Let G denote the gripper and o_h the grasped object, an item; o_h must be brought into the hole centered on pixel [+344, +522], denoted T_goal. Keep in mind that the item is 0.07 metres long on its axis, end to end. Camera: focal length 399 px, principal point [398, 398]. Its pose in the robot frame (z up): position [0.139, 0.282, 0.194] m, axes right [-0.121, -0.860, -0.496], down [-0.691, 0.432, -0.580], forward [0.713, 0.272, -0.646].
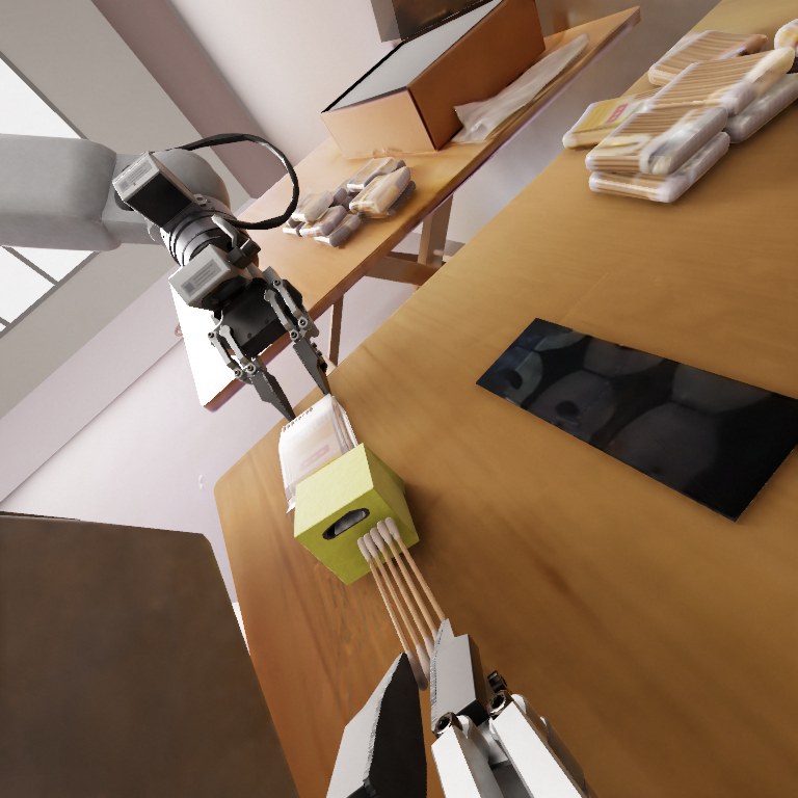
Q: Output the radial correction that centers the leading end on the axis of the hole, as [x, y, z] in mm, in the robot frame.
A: [0.0, 9.2, 9.4]

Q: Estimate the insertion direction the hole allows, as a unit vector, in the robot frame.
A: [0.94, 0.24, -0.23]

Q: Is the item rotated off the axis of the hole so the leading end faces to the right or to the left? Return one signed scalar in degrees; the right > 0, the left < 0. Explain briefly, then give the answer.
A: Leading end at [372, 527]
50 mm back along its center line: [419, 623]
If it were straight, that would be at [393, 623]
The difference has a component of 26.4 px to the right
At about 2.7 px/mm, that's 26.4 / 2.7 = 9.8 mm
Its tail end leans asin(9.8 / 50) = 11° that way, so its leading end points to the left
Answer: -11

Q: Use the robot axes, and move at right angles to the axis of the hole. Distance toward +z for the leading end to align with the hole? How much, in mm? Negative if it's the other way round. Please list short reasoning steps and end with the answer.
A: Move to the right ≈ -12.6 mm, along [0.10, -0.87, -0.49]
Move further from the camera ≈ -4.0 mm, along [-0.31, 0.43, -0.84]
z: -12.6 × -0.49 + -4.0 × -0.84 = 9.5 mm
Answer: 9.5

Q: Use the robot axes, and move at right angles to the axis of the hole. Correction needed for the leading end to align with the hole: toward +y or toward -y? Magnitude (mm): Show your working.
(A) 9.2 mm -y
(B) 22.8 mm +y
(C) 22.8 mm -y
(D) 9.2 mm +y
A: Move to the right ≈ -12.6 mm, along [0.10, -0.87, -0.49]
Move further from the camera ≈ -4.0 mm, along [-0.31, 0.43, -0.84]
y: -12.6 × -0.87 + -4.0 × 0.43 = 9.2 mm
Answer: D

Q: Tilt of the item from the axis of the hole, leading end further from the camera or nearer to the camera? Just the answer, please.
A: nearer

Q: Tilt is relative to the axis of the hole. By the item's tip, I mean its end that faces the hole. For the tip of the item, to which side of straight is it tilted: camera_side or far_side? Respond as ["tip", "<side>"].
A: ["tip", "camera_side"]

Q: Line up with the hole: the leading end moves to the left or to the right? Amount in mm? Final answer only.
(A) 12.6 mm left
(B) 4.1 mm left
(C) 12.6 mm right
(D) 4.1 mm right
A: A

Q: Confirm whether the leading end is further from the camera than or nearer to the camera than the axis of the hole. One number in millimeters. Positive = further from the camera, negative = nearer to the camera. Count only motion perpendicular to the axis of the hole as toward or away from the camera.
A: 4.0

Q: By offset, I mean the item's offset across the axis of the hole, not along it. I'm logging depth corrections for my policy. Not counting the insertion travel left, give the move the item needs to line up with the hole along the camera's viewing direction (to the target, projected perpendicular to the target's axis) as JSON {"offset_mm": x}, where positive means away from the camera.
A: {"offset_mm": -4.0}

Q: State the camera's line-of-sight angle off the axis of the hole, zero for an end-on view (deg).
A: 42°

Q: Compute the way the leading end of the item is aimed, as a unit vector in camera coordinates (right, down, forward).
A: [-0.40, -0.47, 0.79]

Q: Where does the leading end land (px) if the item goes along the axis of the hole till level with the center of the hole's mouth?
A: [371, 523]

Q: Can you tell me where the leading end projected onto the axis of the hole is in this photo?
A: [345, 527]
